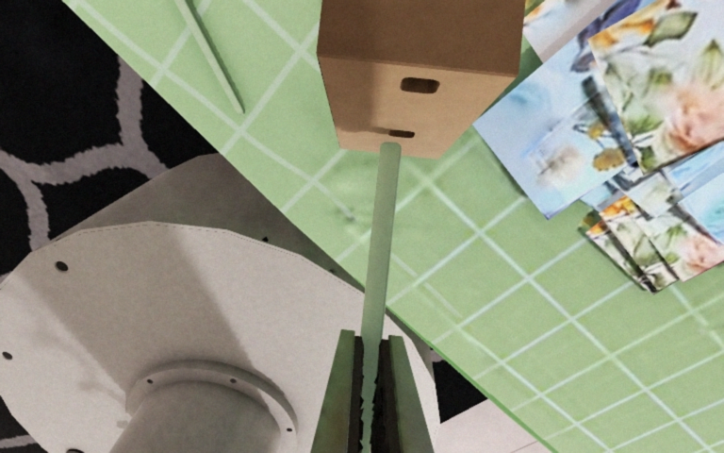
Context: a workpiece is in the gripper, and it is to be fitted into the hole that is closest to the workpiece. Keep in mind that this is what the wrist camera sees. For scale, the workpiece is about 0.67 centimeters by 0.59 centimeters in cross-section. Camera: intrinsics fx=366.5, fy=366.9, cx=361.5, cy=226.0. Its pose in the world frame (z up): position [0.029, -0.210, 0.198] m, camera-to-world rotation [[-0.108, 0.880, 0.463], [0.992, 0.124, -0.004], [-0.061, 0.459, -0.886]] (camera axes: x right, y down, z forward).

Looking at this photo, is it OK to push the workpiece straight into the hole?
Not yet. Swing the workpiece's rear end 11 degrees farther from the camera, pivoting on its leading end. Turn it 9 degrees clockwise, as seen from its rear end. Shift the workpiece 3 mm right and 2 mm farther from the camera. Then slide it straight in.
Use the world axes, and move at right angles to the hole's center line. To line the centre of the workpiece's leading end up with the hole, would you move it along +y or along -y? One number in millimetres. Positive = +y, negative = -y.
3
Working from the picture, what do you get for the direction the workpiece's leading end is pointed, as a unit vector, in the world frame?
[-0.76, -0.01, -0.65]
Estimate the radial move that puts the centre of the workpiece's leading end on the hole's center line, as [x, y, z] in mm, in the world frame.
[0.7, 3.0, -1.3]
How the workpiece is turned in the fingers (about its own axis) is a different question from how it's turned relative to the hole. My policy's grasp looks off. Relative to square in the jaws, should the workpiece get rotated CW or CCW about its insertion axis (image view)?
CW
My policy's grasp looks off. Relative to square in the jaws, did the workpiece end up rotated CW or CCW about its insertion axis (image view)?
CCW
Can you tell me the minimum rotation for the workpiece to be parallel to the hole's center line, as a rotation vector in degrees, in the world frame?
[0, 11, 0]
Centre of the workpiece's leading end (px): x=391, y=145
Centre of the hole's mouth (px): x=401, y=134
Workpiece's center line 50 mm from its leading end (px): x=374, y=302
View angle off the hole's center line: 74 degrees
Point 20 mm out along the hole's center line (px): x=395, y=194
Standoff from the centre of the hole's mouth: 4 mm
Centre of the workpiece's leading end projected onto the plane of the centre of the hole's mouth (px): x=392, y=131
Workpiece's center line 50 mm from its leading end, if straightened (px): x=374, y=300
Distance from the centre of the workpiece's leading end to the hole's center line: 3 mm
